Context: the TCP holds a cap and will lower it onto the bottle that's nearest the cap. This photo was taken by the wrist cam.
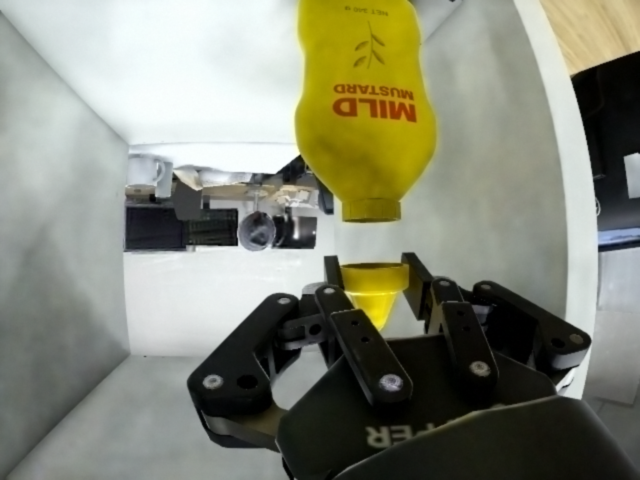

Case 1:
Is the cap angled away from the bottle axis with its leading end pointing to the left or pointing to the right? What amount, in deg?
left, 0.4 deg
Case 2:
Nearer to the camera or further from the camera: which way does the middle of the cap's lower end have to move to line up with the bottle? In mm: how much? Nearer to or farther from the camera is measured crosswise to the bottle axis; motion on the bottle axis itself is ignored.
Can't tell exactly from this view: somewhere between 8 mm nearer and 17 mm further. A closer look or another angle would help.
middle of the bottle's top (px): (371, 220)
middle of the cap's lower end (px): (372, 265)
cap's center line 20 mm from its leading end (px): (372, 302)
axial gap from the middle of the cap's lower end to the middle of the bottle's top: 24 mm
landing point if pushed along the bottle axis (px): (371, 219)
